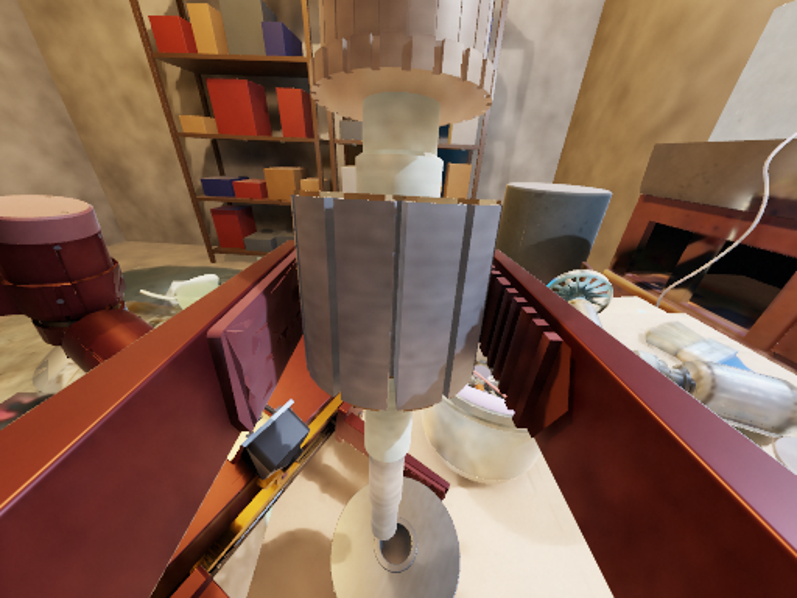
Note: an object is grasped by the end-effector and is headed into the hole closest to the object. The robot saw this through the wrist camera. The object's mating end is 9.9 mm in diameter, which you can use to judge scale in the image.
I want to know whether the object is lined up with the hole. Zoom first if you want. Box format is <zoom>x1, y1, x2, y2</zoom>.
<zoom>320, 438, 480, 598</zoom>
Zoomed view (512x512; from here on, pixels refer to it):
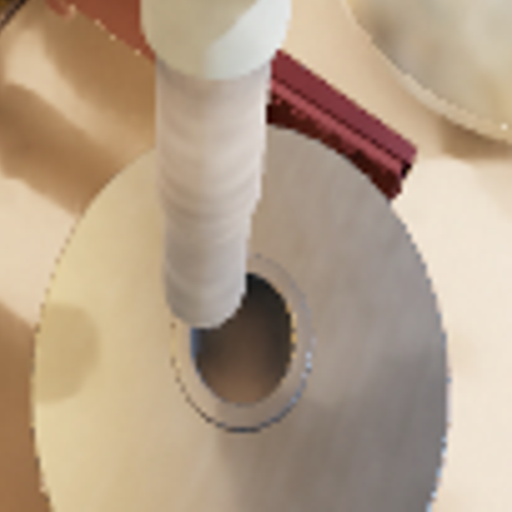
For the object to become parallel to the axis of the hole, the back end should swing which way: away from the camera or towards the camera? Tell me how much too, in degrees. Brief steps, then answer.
If it were straight, the object would be seen about 21° from end-on
It's seen about 29° from end-on
Its back end leans 29 - 21 = 8° away from the camera, so its leading end points towards the camera
=> 8° towards
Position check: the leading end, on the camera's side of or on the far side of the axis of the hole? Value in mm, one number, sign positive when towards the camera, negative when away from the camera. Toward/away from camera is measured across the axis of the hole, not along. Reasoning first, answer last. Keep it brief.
Leading end at (203, 284), hole at (242, 334)
Gap along the axis ≈ 19.2 mm
Pushed straight in, it lands at (201, 353)
Its miss has a component of 21.2 px towards the camera
Scale that way ≈ 9.57 px/mm
Offset = 21.2 / 9.57 = 2.2 mm
=> +2.2
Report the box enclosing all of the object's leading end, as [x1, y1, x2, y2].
[162, 239, 244, 333]
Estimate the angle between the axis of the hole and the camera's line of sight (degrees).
19
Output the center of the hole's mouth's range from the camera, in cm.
15.6 cm
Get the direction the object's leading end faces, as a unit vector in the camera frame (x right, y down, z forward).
[-0.05, 0.93, 0.36]
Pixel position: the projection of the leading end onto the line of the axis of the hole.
(247, 265)
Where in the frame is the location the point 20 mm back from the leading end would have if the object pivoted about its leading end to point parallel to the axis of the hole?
(205, 199)
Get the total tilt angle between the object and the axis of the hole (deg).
7
